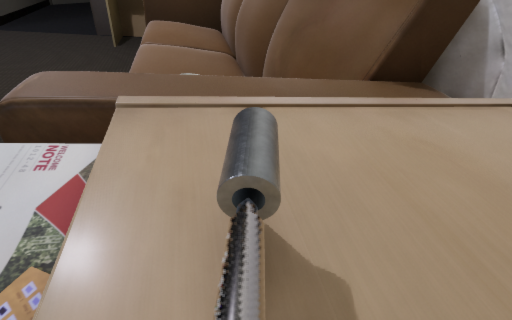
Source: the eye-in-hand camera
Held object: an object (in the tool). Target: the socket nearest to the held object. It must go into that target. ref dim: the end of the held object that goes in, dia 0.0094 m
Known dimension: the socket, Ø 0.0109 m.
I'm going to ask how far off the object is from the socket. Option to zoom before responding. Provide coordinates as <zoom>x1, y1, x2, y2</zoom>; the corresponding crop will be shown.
<zoom>160, 140, 330, 310</zoom>
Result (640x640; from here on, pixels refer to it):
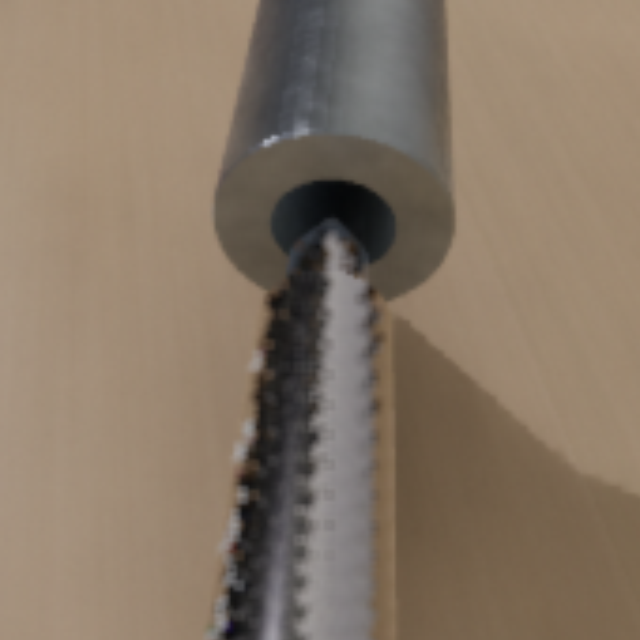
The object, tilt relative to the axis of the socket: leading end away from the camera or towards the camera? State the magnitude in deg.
9.3° away
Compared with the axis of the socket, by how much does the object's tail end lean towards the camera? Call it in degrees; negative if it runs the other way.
+9.3
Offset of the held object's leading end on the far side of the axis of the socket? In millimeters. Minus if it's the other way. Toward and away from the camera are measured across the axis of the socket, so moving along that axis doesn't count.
-5.4
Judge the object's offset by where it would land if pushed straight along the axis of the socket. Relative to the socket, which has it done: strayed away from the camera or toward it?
toward
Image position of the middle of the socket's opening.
(333, 227)
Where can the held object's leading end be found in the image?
(331, 224)
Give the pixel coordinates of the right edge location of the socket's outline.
(396, 232)
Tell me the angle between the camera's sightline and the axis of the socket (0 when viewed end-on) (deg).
44.3
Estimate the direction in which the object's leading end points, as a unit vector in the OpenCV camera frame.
[0.02, -0.45, 0.89]
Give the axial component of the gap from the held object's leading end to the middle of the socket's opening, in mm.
5.2
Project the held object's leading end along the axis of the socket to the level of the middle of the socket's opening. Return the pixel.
(335, 180)
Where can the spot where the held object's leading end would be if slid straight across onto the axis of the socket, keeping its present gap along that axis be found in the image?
(329, 271)
